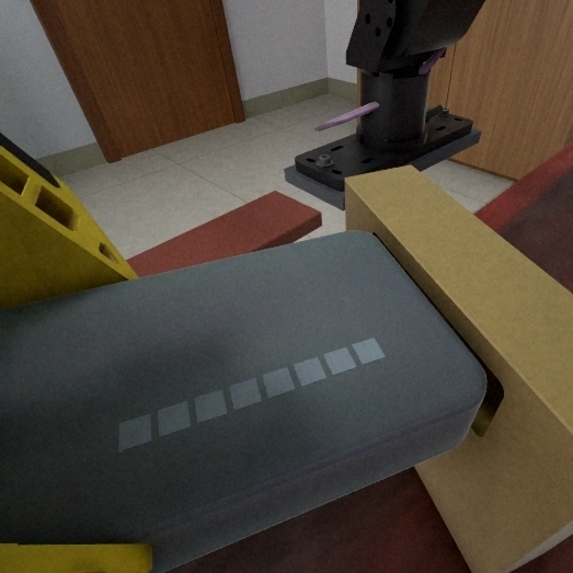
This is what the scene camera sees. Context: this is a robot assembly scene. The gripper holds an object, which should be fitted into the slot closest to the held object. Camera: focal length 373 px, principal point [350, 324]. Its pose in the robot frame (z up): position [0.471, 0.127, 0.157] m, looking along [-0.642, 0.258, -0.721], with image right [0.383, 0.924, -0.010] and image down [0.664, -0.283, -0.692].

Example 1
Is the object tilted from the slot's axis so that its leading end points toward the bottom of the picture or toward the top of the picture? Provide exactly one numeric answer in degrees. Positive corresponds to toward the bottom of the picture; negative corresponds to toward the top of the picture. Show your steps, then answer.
Leading end at [417, 317]
50 mm back along its center line: [245, 370]
If it were straight, that would be at [245, 371]
The difference has a component of 1.3 px toward the top of the picture
At about 3.92 px/mm, that's 1.3 / 3.92 = 0.3 mm
Its back end leans asin(0.3 / 50) = 0° that way
Answer: 0
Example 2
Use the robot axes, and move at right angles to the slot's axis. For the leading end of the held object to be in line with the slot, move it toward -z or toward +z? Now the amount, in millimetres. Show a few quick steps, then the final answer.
Move toward the bottom of the picture ≈ 1.5 mm, along [0.78, 0.00, -0.63]
Move away from the viewer ≈ 4.8 mm, along [-0.63, 0.00, -0.78]
z: 1.5 × -0.63 + 4.8 × -0.78 = -4.7 mm
Answer: -z, 4.7 mm
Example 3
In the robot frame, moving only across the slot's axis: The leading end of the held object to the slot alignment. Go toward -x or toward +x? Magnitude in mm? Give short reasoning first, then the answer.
Move toward the bottom of the picture ≈ 1.5 mm, along [0.78, 0.00, -0.63]
Move away from the viewer ≈ 4.8 mm, along [-0.63, 0.00, -0.78]
x: 1.5 × 0.78 + 4.8 × -0.63 = -1.9 mm
Answer: -x, 1.9 mm
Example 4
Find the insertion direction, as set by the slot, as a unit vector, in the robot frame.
[0.00, 1.00, 0.00]
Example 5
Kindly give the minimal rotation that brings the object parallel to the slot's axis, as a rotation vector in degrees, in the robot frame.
[0, 0, 0]
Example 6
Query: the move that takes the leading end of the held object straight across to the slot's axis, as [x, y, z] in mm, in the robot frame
[-1.8, 0.0, -4.7]
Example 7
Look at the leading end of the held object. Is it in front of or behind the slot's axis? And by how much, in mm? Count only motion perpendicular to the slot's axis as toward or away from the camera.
In front, 4.8 mm
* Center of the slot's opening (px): [419, 321]
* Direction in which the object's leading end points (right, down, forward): [0.93, -0.28, 0.26]
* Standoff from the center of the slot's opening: 2.4 mm
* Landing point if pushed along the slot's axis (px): [424, 314]
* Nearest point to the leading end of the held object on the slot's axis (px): [412, 324]
